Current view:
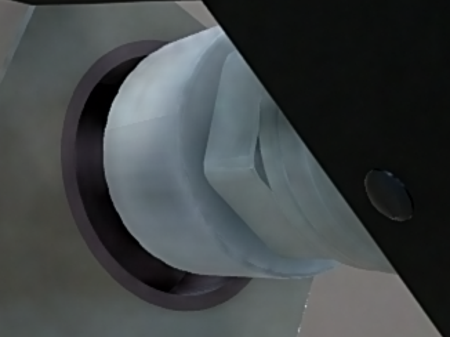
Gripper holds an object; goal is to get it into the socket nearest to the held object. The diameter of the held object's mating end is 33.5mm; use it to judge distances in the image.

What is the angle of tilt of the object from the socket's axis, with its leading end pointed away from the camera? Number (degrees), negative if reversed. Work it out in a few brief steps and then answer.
If it were straight, the object would be seen about 44° from end-on
It's seen about 31° from end-on
Its tail end leans 44 - 31 = 13° nearer to the camera, so its leading end points further from the camera
Final answer: 13
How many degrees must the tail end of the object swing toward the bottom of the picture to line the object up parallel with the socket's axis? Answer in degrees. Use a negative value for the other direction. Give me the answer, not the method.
-5
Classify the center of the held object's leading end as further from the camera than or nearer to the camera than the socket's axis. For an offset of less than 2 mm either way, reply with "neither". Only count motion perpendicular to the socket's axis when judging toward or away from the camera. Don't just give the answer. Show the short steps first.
Leading end at x=209, y=156, socket at x=176, y=173
Gap along the axis ≈ 6.3 mm
Pushed straight in, it lands at x=181, y=166
Its miss has a component of 7.0 px further from the camera
Scale that way ≈ 5.12 px/mm
Offset = 7.0 / 5.12 = 1.4 mm
Final answer: neither
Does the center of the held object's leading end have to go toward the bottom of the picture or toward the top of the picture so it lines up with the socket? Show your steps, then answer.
Leading end at x=209, y=156, socket at x=176, y=173
Gap along the axis ≈ 6.3 mm
Pushed straight in, it lands at x=181, y=166
Its miss has a component of 5.5 px toward the top of the picture
Scale that way ≈ 6.85 px/mm
Offset = 5.5 / 6.85 = 0.8 mm
Final answer: Down
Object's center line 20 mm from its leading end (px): x=292, y=143
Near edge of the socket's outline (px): x=83, y=205
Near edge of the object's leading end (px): x=106, y=188
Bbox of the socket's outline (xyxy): [74, 55, 266, 295]
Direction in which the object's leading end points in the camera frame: [-0.36, 0.01, 0.93]
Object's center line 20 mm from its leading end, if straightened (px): x=315, y=119
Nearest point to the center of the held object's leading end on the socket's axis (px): x=204, y=163
